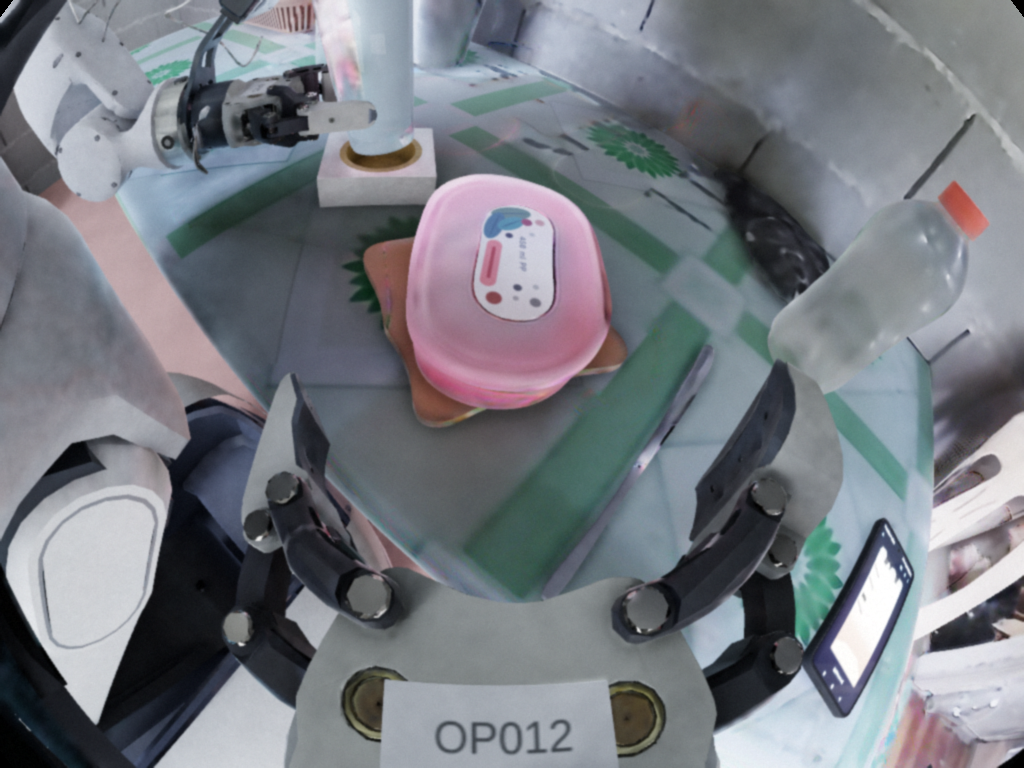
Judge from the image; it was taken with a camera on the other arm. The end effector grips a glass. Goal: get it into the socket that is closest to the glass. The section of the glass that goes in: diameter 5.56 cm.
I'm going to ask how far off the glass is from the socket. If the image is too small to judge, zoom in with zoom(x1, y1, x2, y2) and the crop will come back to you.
zoom(210, 0, 480, 270)
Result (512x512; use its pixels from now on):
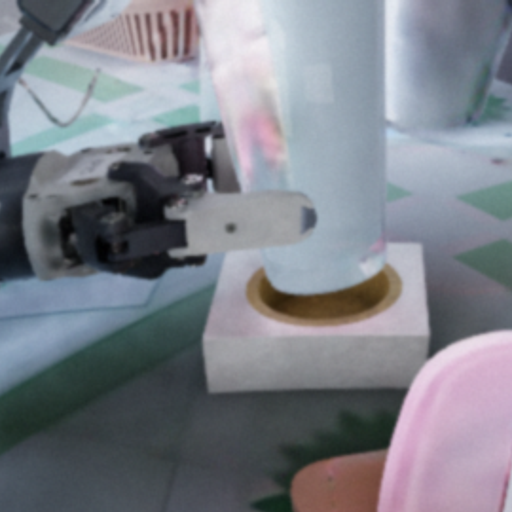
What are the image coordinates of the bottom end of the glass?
(328, 268)
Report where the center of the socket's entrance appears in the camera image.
(324, 284)
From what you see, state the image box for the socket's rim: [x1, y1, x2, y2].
[258, 254, 389, 319]
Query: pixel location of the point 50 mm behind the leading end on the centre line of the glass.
(312, 165)
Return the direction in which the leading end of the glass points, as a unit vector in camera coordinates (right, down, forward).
[-0.03, 0.52, 0.85]
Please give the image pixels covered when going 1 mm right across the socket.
2.3
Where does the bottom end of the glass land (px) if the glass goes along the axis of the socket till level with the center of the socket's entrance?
(327, 282)
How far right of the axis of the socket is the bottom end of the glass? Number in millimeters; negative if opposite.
1.6
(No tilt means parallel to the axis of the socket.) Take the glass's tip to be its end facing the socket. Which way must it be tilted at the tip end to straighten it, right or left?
left
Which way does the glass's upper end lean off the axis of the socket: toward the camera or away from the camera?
away
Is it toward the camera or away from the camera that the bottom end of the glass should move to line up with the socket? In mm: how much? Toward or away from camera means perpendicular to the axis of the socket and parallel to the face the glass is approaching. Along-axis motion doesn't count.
toward, 2.4 mm
